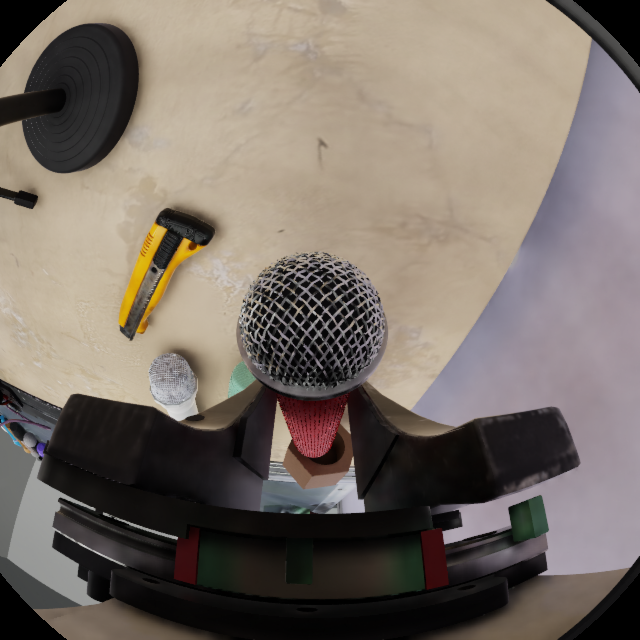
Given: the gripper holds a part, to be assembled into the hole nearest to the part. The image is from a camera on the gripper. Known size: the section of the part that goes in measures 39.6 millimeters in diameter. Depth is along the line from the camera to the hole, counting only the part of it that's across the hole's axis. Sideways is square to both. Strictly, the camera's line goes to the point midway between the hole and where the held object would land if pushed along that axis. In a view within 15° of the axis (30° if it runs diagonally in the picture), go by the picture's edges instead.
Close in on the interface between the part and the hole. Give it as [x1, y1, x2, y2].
[220, 310, 430, 520]
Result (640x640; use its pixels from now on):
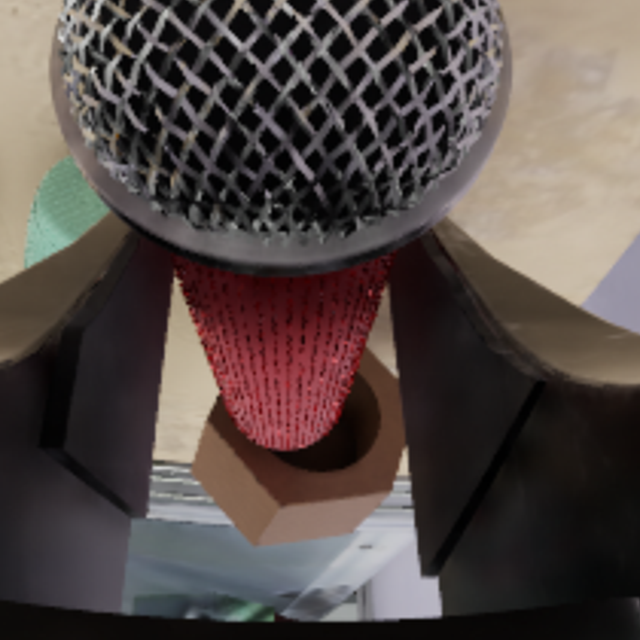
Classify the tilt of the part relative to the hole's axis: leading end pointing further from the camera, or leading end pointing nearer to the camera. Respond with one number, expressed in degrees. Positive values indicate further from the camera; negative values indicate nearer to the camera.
18
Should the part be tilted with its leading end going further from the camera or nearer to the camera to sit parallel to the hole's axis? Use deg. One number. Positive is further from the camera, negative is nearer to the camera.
-18
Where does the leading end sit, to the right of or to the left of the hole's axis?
left
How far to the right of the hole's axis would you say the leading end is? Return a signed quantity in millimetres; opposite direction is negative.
-12.0
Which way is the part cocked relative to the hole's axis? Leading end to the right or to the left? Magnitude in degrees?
right, 4°
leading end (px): [284, 395]
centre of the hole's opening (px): [316, 411]
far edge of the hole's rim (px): [341, 361]
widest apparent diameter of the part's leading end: 114 px
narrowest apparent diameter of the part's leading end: 108 px
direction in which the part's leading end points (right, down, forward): [-0.02, 0.57, 0.82]
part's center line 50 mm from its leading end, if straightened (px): [319, 322]
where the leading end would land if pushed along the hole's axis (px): [281, 402]
